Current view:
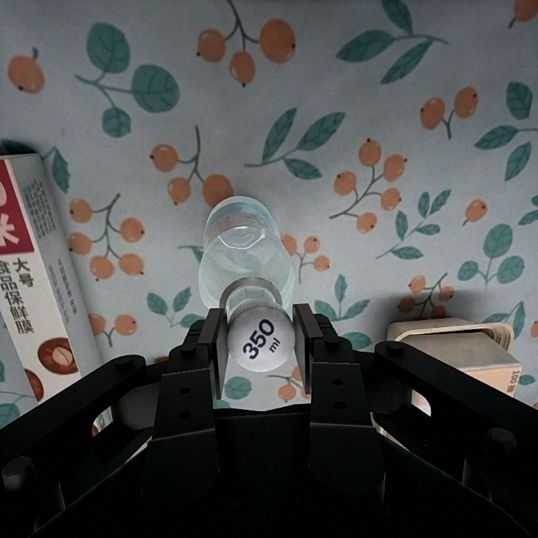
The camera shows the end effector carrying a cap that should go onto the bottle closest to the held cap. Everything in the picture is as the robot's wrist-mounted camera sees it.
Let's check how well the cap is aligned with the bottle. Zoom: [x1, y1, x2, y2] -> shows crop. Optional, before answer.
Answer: [190, 270, 290, 370]
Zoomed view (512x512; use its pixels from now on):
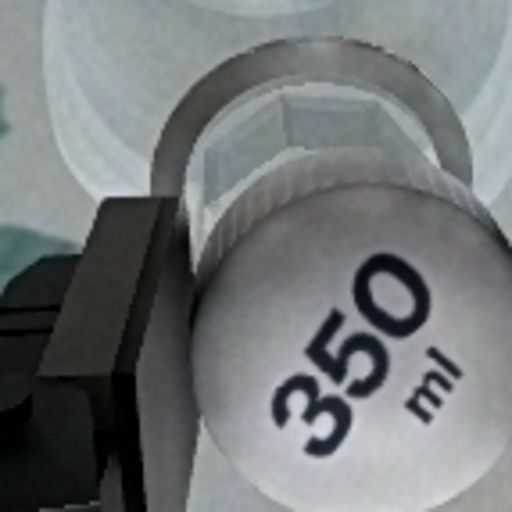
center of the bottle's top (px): (322, 260)
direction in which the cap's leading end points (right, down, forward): [-0.10, -0.13, 0.99]
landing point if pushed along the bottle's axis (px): (349, 269)
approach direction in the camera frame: [-0.11, -0.38, 0.92]
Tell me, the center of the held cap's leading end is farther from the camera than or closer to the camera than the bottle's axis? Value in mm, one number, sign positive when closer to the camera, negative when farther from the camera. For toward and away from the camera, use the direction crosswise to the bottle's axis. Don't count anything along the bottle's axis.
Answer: -1.5
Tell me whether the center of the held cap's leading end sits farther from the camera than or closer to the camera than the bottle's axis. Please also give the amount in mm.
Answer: 1.5 mm farther
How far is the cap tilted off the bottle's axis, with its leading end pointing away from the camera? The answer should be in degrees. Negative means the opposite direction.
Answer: 15
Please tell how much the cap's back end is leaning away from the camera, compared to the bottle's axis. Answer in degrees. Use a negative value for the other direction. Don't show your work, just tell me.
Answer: -15
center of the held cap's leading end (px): (355, 306)
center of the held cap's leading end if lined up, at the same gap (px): (327, 296)
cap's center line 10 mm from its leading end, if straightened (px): (365, 369)
